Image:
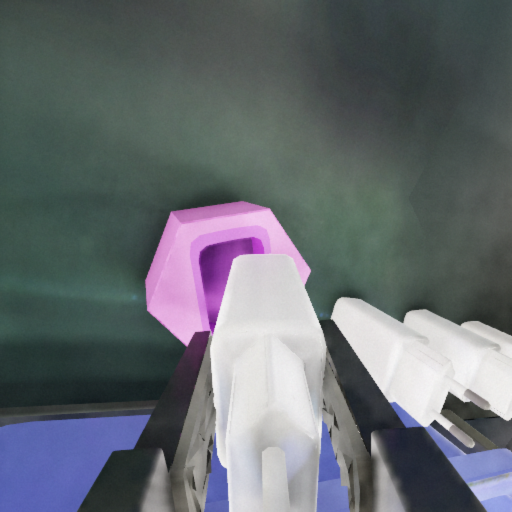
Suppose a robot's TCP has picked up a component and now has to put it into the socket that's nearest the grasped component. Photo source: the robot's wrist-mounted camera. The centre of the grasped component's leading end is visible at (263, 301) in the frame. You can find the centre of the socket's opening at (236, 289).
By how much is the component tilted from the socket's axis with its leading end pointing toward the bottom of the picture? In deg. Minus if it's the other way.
0
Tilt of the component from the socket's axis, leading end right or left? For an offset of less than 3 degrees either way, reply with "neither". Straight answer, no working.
Right
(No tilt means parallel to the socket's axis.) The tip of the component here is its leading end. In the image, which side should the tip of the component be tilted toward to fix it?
Left
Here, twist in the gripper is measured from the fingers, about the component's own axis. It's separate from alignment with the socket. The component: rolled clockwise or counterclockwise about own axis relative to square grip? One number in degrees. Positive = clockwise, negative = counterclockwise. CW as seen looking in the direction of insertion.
5
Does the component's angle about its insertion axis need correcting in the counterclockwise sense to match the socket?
Yes.
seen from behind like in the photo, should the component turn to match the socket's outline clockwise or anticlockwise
anticlockwise
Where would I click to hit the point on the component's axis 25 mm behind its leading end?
(265, 335)
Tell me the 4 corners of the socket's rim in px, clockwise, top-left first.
(196, 246), (262, 234), (271, 324), (212, 341)
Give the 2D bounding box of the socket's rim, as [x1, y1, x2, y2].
[196, 234, 271, 341]
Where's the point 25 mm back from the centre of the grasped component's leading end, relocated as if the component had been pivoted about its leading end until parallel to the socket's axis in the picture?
(293, 331)
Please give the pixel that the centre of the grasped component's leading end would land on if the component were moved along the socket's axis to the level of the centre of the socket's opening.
(250, 287)
